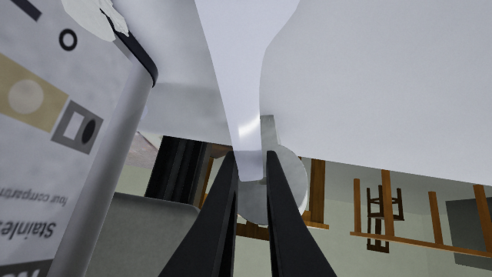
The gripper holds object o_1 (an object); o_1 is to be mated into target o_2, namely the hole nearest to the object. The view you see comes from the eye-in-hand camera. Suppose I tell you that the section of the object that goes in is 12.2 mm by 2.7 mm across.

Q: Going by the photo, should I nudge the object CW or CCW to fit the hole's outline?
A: Nudge it 9° CW.
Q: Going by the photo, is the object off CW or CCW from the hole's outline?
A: It's off 9° CCW.
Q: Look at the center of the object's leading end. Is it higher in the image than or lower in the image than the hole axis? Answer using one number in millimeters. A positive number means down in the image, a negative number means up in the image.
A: +2.7
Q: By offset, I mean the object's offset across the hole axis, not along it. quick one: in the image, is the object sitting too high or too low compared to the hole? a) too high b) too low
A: b
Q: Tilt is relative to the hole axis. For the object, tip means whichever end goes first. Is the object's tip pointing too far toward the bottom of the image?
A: Yes
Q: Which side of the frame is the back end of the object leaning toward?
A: Right
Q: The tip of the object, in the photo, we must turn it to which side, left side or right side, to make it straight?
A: right
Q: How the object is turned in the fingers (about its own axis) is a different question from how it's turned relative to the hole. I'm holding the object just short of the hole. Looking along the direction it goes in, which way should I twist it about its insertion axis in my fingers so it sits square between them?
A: Clockwise
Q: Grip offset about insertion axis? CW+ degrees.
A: -6°
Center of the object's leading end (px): (251, 179)
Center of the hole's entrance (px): (264, 180)
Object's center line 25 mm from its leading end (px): (250, 162)
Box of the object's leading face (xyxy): [242, 176, 260, 182]
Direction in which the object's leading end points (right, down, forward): [0.04, 0.46, 0.89]
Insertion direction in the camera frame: [0.24, 0.38, 0.89]
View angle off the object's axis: 17°
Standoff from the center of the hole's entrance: 17.5 mm
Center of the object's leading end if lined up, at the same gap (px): (259, 174)
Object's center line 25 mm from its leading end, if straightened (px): (238, 167)
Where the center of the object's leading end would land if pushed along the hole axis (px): (257, 185)
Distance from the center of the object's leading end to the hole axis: 5.3 mm
